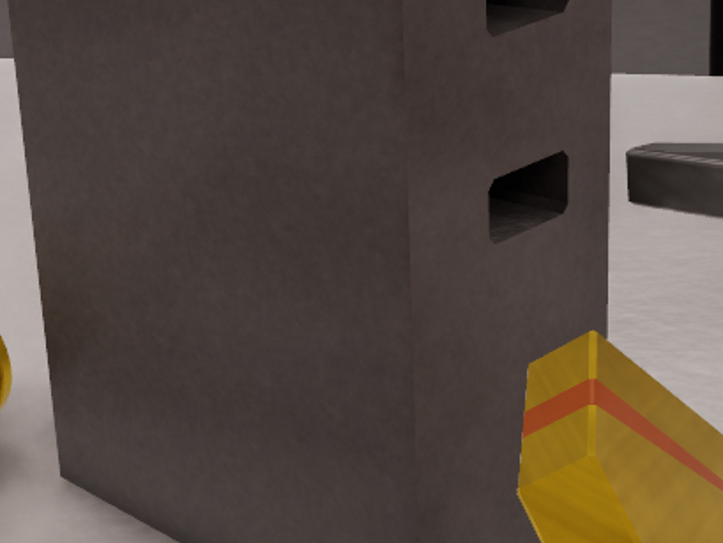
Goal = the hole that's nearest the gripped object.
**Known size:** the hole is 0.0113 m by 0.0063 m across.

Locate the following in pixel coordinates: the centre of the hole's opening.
(529, 197)

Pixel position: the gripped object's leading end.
(637, 173)

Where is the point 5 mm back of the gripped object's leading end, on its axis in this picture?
(690, 176)

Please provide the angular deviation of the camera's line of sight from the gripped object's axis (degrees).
53.3°

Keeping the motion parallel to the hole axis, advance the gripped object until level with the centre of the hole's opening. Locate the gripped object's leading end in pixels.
(552, 156)

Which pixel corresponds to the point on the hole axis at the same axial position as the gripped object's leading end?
(612, 216)

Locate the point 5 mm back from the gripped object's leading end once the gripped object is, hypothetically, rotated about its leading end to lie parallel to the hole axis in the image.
(692, 184)

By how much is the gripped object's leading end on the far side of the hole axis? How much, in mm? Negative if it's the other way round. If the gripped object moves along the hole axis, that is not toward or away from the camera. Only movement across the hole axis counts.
2

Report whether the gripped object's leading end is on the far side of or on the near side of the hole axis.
far side

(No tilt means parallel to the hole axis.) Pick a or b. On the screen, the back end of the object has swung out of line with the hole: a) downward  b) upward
b

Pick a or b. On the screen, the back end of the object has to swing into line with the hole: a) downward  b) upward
a

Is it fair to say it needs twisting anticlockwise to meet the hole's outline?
Yes

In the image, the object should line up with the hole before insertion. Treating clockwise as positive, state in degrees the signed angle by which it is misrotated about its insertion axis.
+5.8°

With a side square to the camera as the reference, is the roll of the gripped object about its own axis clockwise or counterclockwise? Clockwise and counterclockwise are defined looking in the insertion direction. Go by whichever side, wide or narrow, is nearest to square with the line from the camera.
counterclockwise

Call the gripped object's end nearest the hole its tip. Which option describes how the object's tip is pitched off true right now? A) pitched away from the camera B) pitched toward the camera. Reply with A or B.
A

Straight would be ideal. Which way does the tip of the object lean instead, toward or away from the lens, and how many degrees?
Away from the lens, 6.4°

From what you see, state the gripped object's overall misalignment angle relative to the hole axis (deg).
9.1°
